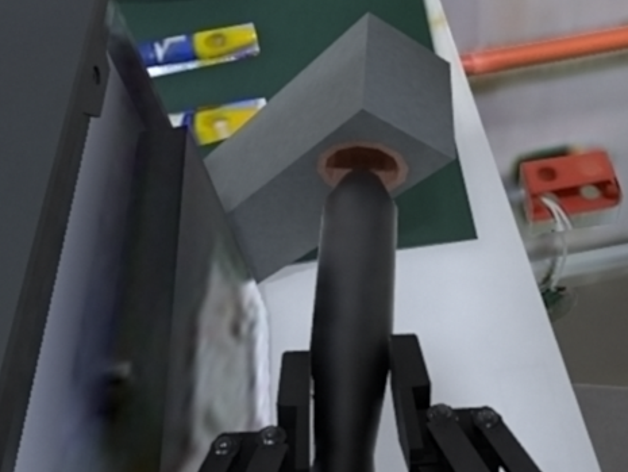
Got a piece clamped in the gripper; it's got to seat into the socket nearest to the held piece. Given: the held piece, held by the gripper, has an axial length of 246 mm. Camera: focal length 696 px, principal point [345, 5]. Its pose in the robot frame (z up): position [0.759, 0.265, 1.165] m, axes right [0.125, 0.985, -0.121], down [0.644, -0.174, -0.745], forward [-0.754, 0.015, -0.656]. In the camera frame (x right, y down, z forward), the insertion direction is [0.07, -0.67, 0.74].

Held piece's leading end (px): [361, 182]
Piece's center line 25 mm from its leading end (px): [357, 252]
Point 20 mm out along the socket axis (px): [358, 224]
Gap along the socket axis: 1 mm
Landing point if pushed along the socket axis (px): [361, 178]

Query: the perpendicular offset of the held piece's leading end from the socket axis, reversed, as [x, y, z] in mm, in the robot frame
[0.1, 0.7, 5.4]

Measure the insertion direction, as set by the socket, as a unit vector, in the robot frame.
[-0.98, 0.19, 0.00]

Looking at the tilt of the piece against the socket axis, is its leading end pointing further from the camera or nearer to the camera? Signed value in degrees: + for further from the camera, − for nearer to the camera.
0

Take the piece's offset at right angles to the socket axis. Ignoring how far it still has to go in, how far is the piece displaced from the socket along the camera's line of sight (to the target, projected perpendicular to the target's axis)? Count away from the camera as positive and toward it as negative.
+5 mm

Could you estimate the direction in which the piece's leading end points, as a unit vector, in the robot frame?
[-0.98, 0.19, 0.00]

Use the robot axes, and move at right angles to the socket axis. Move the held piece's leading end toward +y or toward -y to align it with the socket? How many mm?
+y, 1 mm
